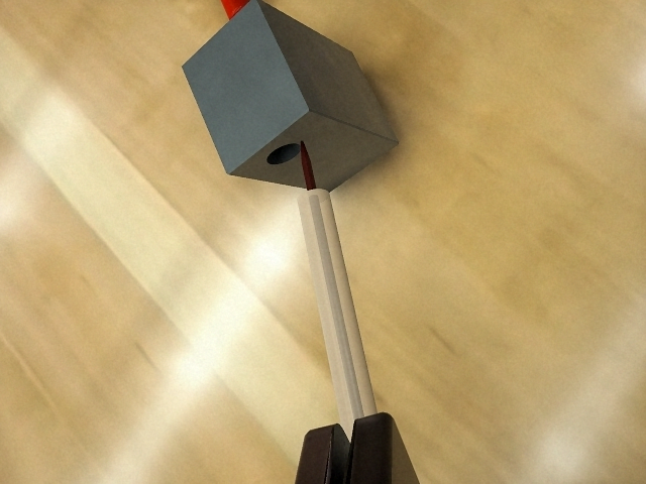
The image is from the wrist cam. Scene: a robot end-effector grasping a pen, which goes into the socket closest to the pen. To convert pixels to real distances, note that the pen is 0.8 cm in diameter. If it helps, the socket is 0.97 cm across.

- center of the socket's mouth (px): [284, 154]
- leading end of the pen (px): [301, 141]
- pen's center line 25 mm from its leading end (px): [320, 230]
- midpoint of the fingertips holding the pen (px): [362, 453]
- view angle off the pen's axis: 58 deg
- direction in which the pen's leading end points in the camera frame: [-0.19, -0.90, 0.39]
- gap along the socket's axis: 1.3 mm
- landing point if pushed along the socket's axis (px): [299, 137]

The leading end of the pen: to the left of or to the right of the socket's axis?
right

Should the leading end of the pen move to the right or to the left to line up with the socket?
left

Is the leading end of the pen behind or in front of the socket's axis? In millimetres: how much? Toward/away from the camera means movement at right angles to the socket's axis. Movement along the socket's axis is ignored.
5.1 mm in front

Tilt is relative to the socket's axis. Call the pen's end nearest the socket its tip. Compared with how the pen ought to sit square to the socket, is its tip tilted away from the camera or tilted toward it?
Away from the camera

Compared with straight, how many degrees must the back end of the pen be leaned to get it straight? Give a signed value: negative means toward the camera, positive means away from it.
+7°
